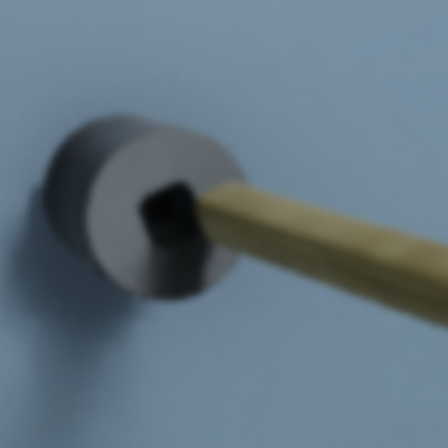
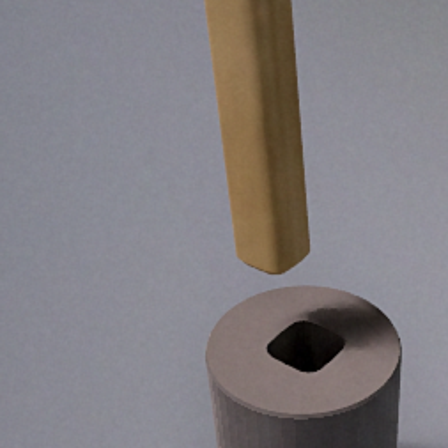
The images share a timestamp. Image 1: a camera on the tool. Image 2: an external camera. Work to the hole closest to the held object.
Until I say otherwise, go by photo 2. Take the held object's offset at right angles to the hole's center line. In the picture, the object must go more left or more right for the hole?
More right
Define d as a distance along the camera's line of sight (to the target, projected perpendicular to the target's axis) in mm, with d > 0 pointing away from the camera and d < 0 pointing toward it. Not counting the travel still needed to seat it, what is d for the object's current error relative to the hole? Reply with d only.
3
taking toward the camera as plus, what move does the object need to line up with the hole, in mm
+3 mm
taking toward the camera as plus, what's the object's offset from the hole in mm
-3 mm
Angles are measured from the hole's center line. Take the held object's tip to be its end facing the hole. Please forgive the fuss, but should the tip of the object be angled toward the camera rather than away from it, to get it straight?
No
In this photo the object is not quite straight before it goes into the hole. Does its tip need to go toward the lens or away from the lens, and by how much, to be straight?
Away from the lens, 5°
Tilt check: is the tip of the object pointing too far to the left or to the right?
right
